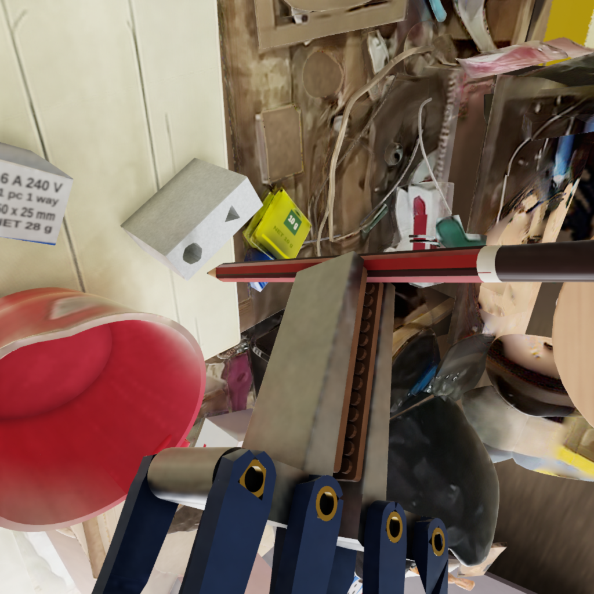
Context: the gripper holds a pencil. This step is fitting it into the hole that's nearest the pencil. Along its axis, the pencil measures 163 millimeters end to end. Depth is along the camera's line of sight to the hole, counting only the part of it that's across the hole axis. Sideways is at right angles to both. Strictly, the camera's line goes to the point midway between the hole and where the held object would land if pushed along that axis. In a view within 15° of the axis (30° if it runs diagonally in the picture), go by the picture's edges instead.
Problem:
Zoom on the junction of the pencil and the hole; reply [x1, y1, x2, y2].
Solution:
[150, 220, 260, 330]
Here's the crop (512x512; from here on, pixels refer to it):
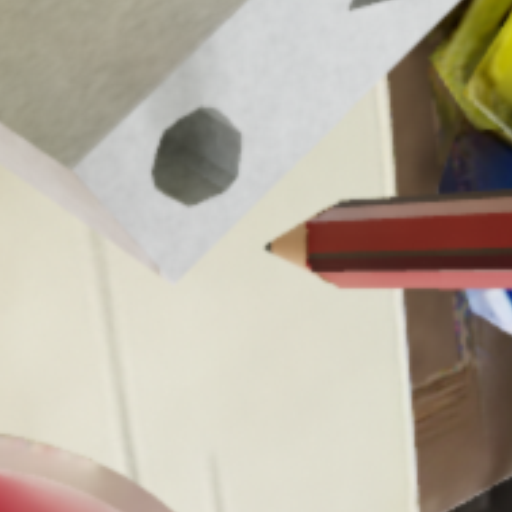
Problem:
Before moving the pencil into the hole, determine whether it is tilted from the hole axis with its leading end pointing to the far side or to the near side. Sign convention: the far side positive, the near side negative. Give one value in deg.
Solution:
18
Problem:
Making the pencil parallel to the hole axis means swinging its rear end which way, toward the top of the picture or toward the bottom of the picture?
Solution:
Down
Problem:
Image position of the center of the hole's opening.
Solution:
(198,157)
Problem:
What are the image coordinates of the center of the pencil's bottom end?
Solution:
(266,247)
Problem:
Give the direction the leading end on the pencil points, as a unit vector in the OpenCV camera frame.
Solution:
[-0.61, -0.03, 0.80]
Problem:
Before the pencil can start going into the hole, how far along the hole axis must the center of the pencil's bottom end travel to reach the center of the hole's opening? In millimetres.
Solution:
17.3 mm
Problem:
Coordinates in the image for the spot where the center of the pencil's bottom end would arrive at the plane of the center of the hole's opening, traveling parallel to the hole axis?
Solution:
(175,188)
